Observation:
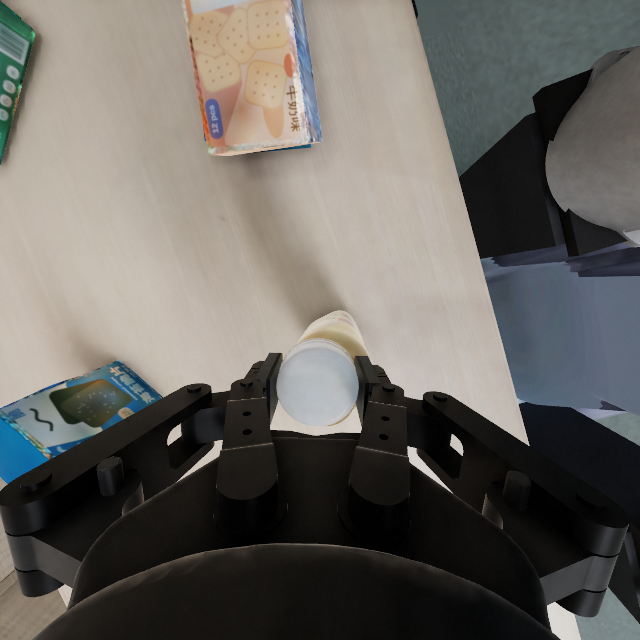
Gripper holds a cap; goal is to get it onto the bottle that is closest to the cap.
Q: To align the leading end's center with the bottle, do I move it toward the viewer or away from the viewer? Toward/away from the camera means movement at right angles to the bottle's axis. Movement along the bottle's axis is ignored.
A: Away
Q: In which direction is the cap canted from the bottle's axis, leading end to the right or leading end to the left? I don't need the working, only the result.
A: Left
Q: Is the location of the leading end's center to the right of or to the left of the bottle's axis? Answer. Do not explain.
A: Left
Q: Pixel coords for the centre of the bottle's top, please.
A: (324, 397)
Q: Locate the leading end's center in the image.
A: (317, 374)
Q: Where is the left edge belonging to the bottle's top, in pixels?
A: (294, 390)
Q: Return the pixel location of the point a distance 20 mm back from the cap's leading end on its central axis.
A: (317, 389)
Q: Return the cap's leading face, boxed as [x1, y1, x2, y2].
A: [279, 337, 355, 410]
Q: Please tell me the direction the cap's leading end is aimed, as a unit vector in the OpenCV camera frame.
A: [0.00, -0.15, 0.99]
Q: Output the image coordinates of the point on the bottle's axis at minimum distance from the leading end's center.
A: (323, 403)
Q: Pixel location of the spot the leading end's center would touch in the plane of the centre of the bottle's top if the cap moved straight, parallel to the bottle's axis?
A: (319, 370)
